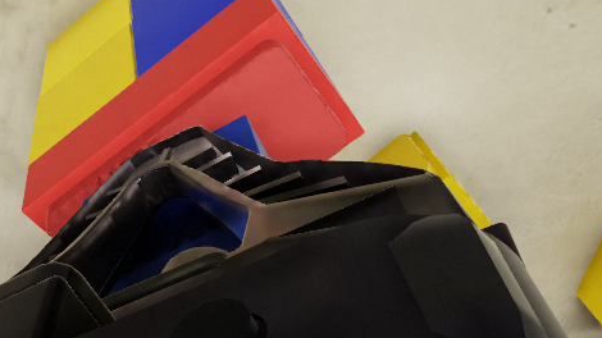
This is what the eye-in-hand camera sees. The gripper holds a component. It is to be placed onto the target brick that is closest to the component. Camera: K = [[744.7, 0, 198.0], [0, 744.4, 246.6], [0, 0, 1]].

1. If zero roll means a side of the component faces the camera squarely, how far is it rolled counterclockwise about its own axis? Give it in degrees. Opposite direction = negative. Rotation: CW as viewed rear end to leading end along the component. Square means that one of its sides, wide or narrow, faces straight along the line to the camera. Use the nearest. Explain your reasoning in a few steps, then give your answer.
Across its leading end, its midline runs from (129, 265) to (285, 187)
Square to the camera, that would run from (118, 243) to (292, 211)
So it's rolled about 19° counterclockwise
So: +19
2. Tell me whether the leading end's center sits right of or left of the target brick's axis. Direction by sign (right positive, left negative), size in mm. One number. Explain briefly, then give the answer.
Leading end at (205, 227), target brick at (194, 184)
Gap along the axis ≈ 15.5 mm
Pushed straight on, it lands at (196, 184)
Its miss has a component of 1.5 px right
Scale that way ≈ 5.07 px/mm
Offset = 1.5 / 5.07 = 0.3 mm
So: +0.3
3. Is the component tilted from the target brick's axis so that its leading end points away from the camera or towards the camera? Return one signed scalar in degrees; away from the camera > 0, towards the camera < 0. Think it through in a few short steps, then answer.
Leading end at (205, 227)
10 mm back along its center line: (211, 257)
If it were straight, that would be at (212, 260)
The difference has a component of 2.3 px towards the camera
At about 4.73 px/mm, that's 2.3 / 4.73 = 0.5 mm
Its rear end leans asin(0.5 / 10) = 3° that way, so its leading end points away from the camera
So: +3
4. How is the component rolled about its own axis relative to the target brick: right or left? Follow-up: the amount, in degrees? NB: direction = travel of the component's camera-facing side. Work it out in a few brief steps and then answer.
Across its leading end, its midline runs from (129, 265) to (285, 187)
Matched to the target brick, that would run from (137, 275) to (277, 176)
So it's rolled about 10° right
So: right, 10°
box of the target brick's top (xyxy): [37, 39, 355, 302]
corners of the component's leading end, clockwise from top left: (81, 200), (245, 113), (320, 252), (171, 323)
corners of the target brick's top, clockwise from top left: (37, 224), (279, 39), (355, 143), (125, 302)
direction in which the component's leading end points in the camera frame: [-0.09, -0.54, 0.84]
